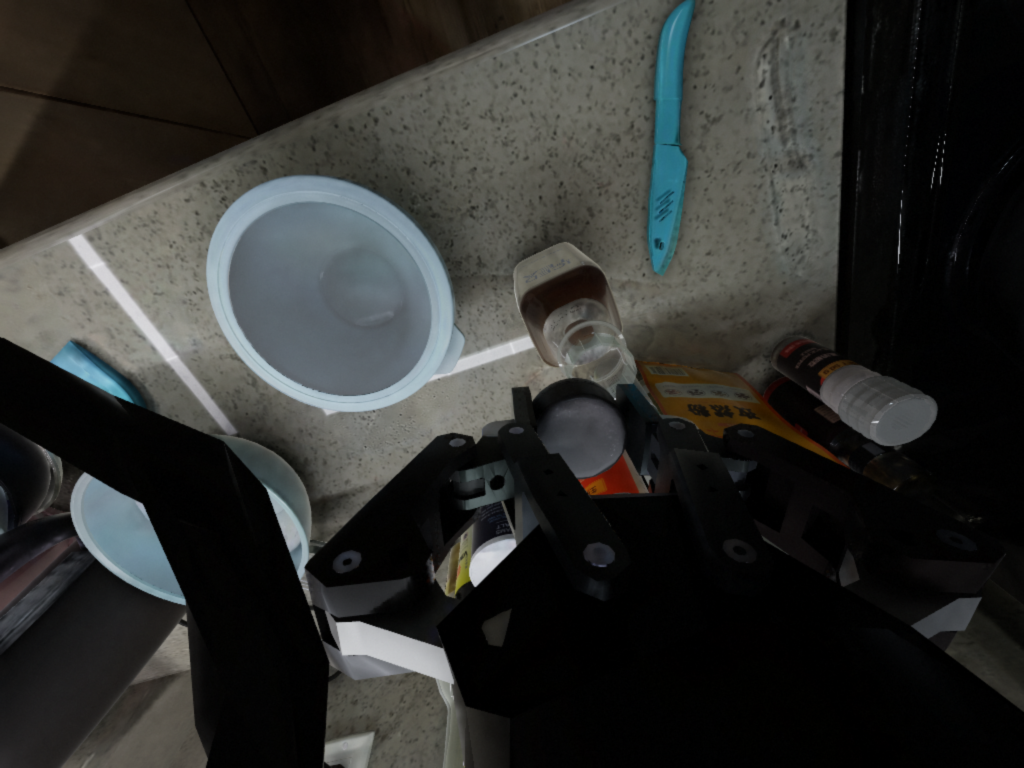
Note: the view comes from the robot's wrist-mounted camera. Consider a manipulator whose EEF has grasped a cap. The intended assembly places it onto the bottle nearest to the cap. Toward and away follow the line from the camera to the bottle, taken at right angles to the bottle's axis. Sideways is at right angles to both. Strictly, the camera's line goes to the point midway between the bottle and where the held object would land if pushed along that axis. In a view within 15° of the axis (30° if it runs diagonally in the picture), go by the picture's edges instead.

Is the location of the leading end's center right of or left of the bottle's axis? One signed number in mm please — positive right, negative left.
-20.9
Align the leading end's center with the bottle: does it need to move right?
Yes
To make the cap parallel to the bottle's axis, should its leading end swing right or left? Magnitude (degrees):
Right, 2 degrees
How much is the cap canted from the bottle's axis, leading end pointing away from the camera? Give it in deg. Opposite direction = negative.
+5
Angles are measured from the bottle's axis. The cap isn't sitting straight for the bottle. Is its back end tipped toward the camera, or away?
Toward
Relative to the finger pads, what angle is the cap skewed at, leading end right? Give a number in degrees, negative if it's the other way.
0
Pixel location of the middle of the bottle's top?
(602, 375)
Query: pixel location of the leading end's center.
(572, 420)
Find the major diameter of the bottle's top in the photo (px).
71 px
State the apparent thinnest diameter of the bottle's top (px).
60 px
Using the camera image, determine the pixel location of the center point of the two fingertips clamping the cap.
(571, 406)
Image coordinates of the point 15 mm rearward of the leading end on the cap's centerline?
(578, 436)
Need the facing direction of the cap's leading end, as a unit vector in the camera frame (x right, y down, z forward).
[-0.03, -0.35, 0.94]
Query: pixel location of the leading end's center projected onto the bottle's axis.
(619, 406)
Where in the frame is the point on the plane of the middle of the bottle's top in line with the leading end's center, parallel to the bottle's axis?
(561, 387)
